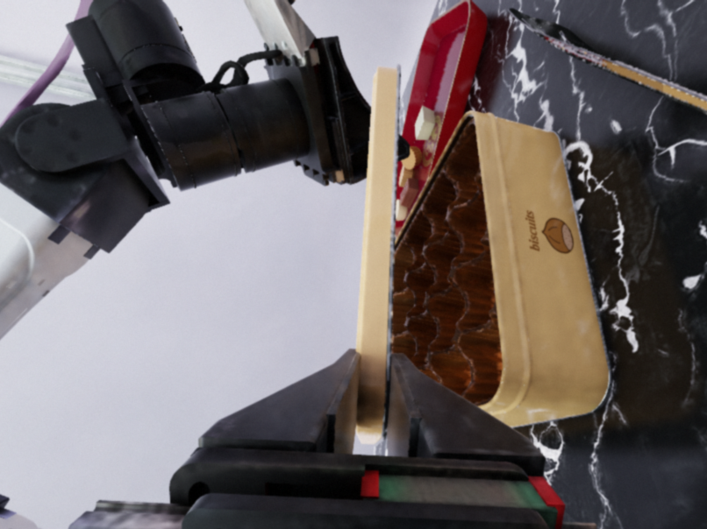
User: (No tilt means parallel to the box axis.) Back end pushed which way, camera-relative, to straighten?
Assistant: Toward the camera.

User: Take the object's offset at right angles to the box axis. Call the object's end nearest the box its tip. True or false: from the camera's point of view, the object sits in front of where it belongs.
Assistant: True

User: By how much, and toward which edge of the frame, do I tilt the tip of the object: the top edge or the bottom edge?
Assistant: 4° toward the bottom edge

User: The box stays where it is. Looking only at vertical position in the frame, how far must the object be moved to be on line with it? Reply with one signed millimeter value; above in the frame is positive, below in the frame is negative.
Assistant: +1.8 mm

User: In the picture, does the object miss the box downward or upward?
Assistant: It misses downward in the picture.
